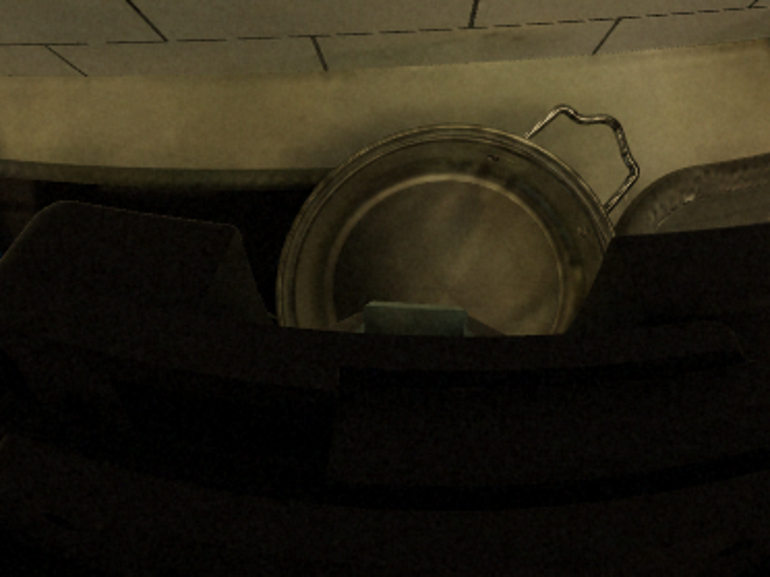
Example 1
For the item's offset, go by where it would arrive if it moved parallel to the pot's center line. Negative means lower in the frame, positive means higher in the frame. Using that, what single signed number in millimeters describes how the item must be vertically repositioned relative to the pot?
+14.2 mm
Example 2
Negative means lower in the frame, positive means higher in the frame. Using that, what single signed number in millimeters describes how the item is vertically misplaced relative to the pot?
-14.2 mm
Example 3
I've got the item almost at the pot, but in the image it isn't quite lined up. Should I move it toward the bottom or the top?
top
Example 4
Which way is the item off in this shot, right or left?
It's off to the left.
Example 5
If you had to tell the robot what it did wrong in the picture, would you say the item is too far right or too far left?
I'd say it's too far left.
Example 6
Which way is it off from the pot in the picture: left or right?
Left
